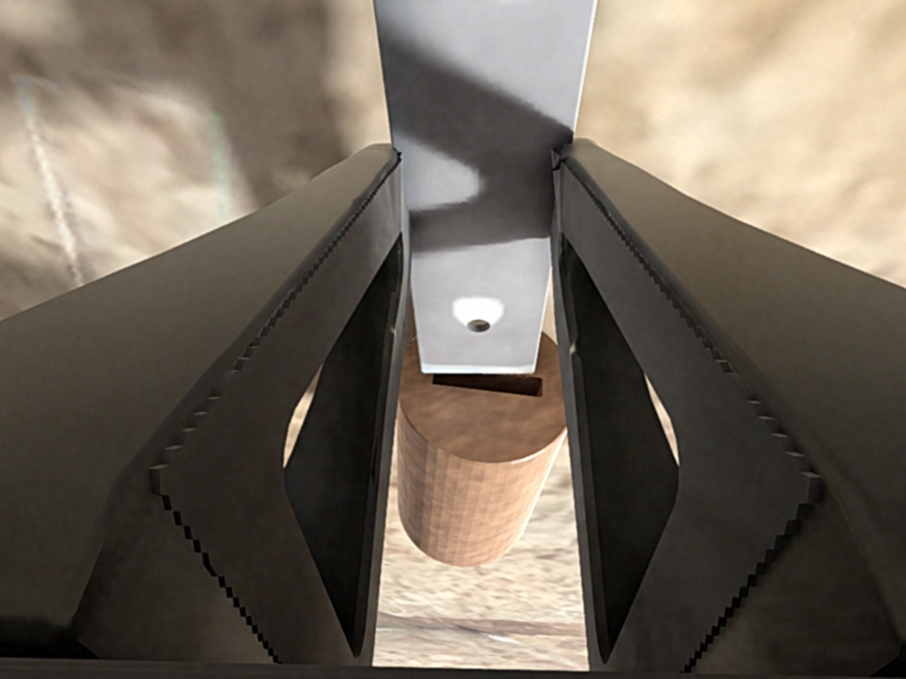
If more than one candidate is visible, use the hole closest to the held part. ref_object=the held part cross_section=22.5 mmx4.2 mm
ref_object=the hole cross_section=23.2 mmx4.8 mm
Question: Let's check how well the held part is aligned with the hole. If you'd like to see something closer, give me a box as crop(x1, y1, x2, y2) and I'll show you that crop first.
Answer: crop(240, 0, 720, 480)
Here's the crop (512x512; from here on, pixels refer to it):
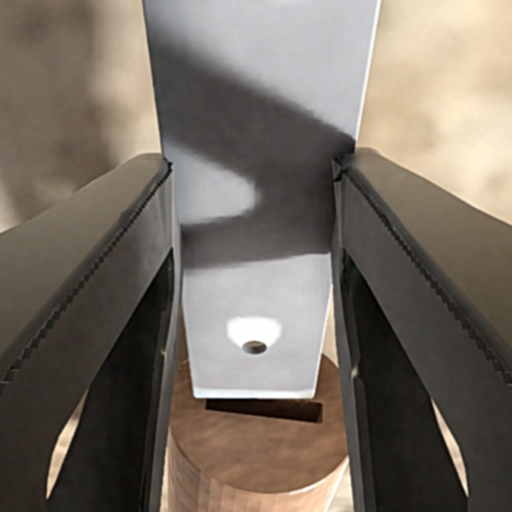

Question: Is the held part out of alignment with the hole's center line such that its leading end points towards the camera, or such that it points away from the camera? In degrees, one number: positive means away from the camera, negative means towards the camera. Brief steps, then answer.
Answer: Leading end at (253, 389)
50 mm back along its center line: (257, 196)
If it were straight, that would be at (289, 178)
The difference has a component of 20.8 px towards the camera
At about 5.09 px/mm, that's 20.8 / 5.09 = 4.1 mm
Its rear end leans asin(4.1 / 50) = 5° that way, so its leading end points away from the camera
Final answer: 5

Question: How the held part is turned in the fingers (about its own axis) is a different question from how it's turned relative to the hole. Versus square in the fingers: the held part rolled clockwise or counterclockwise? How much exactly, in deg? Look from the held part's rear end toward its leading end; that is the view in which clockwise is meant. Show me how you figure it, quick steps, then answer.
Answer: Across its leading end, its midline runs from (193, 388) to (313, 389)
Square in the fingers, that would run from (193, 388) to (313, 389)
So it's rolled about 0°
Final answer: 0°

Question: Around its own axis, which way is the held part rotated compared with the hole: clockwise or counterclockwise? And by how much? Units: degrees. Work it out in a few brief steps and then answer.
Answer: Across its leading end, its midline runs from (193, 388) to (313, 389)
Matched to the hole, that would run from (194, 384) to (313, 394)
So it's rolled about 5° counterclockwise
Final answer: counterclockwise, 5°

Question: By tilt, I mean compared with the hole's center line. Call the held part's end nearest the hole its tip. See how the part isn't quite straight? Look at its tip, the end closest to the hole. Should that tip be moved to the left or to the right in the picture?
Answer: Left

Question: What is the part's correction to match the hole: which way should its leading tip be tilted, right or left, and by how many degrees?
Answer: Left, 4 degrees
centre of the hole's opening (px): (263, 406)
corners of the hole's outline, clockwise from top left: (206, 389), (323, 403), (322, 423), (203, 409)
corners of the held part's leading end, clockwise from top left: (194, 379), (312, 380), (313, 399), (193, 398)
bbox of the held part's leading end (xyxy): [193, 379, 313, 399]
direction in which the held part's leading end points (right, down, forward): [0.02, 0.53, 0.85]
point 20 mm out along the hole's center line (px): (276, 344)
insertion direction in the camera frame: [-0.06, 0.58, 0.81]
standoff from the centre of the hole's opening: 5.5 mm
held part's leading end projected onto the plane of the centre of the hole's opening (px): (250, 404)
